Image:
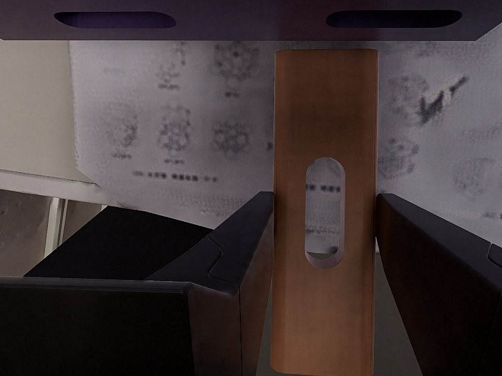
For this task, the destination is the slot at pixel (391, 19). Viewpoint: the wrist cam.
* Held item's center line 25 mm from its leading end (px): [324, 142]
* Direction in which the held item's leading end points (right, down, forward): [0.01, -1.00, -0.01]
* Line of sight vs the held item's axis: 75.8°
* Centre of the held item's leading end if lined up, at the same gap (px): [391, 26]
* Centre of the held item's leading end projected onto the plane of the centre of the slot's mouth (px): [326, 48]
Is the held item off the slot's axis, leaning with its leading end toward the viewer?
Yes
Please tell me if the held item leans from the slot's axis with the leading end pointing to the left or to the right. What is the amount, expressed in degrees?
0.3° left
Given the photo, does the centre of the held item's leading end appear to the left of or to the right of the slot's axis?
Left
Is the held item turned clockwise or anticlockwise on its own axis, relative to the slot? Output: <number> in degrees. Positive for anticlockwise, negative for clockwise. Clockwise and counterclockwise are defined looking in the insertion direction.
-0.1
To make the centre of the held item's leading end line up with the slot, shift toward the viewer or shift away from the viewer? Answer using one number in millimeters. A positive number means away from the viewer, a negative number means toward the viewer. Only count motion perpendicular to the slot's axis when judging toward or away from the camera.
-18.2
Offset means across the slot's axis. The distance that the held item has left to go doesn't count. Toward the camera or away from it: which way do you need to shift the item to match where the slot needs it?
Toward
